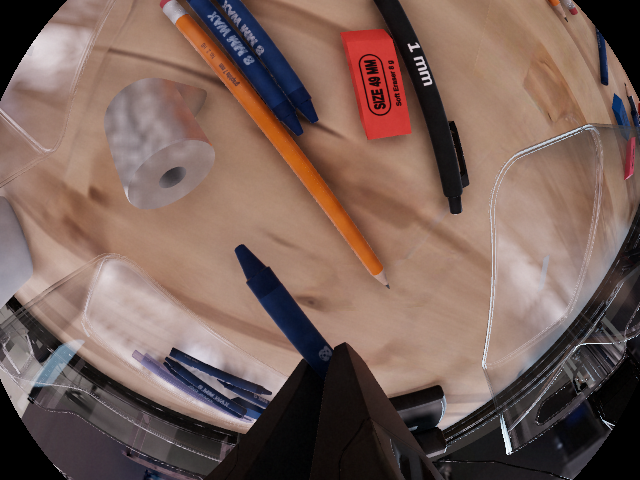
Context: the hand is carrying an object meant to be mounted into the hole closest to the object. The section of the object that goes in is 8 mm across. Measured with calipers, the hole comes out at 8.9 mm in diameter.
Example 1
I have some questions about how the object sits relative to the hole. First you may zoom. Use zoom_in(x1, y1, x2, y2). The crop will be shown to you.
zoom_in(100, 110, 320, 330)
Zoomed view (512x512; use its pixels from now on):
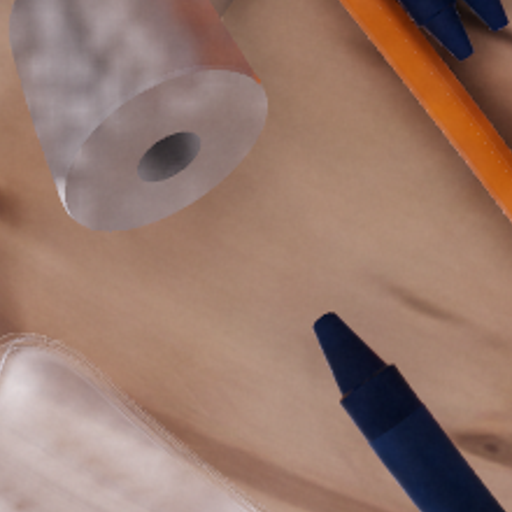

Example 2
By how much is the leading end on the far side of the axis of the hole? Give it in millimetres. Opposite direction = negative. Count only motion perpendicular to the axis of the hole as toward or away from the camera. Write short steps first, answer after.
Leading end at [322, 317], hole at [169, 157]
Gap along the axis ≈ 26.7 mm
Pushed straight in, it lands at [215, 148]
Its miss has a component of 17.4 px away from the camera
Scale that way ≈ 3.97 px/mm
Offset = 17.4 / 3.97 = 4.4 mm
Final answer: +4.4

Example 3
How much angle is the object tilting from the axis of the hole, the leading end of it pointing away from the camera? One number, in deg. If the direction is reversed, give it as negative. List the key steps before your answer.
Leading end at [322, 317]
20 mm back along its center line: [420, 456]
If it were straight, that would be at [421, 456]
The difference has a component of 0.6 px away from the camera
At about 1.12 px/mm, that's 0.6 / 1.12 = 0.5 mm
Its tail end leans asin(0.5 / 20) = 1° that way, so its leading end points towards the camera
Final answer: -1

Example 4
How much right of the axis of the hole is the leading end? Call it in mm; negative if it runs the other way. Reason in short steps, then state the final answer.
Leading end at [322, 317], hole at [169, 157]
Gap along the axis ≈ 26.7 mm
Pushed straight in, it lands at [215, 148]
Its miss has a component of 44.7 px right
Scale that way ≈ 7.88 px/mm
Offset = 44.7 / 7.88 = 5.7 mm
Final answer: +5.7

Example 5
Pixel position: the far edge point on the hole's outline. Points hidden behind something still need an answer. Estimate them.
[179, 172]

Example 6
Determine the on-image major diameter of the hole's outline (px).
72 px

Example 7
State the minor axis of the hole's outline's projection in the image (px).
37 px

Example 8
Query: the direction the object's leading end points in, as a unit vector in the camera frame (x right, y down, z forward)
[-0.58, -0.82, -0.02]

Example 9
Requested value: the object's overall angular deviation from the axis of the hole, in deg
2°
